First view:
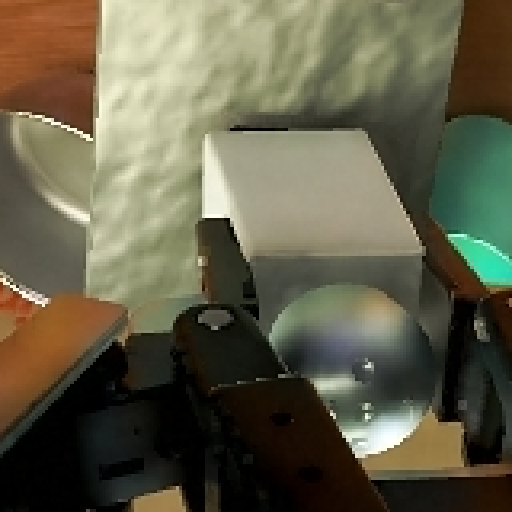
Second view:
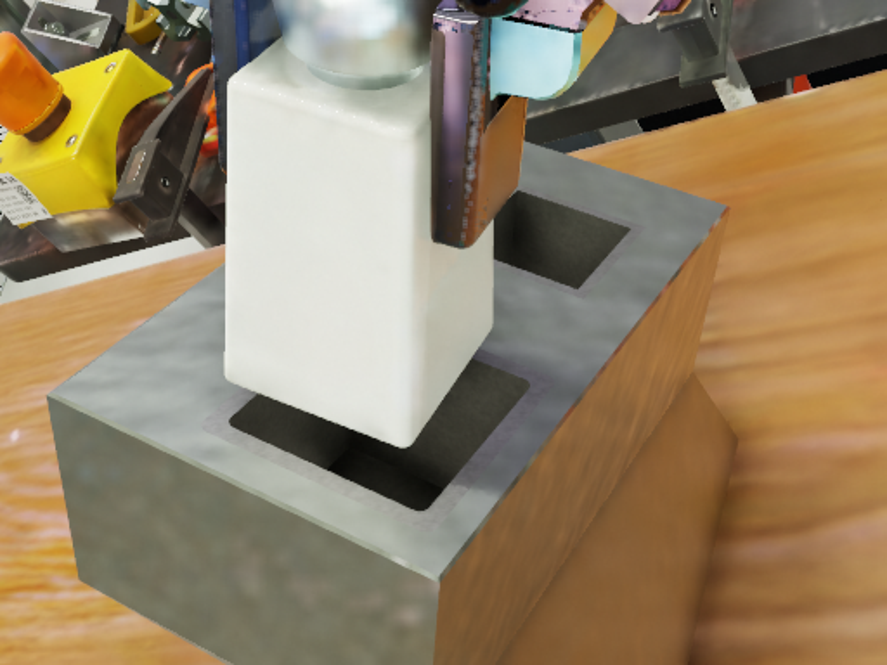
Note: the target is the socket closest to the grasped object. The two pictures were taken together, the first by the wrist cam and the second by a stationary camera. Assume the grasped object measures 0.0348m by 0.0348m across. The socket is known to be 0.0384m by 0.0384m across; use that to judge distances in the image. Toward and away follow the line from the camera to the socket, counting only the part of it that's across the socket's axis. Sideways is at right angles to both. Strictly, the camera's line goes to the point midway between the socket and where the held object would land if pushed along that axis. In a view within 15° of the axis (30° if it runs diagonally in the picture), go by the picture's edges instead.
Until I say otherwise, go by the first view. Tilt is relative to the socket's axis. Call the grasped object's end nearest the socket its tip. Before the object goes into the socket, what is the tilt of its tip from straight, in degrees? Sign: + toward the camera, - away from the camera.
+4°
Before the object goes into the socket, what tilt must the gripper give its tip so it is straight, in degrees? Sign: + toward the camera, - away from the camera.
-4°
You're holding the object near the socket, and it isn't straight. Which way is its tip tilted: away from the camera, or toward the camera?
toward
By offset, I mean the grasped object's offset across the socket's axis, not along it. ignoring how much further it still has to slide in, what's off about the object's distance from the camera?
it's too close
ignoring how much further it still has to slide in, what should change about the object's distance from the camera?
make it farther
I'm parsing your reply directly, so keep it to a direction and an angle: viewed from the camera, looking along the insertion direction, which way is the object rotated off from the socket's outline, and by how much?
counterclockwise 5°
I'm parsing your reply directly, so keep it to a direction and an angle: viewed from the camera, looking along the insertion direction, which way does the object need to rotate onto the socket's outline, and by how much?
clockwise 5°
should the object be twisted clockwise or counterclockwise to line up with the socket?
clockwise
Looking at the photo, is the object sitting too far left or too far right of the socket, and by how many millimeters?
Too far left, 4 mm
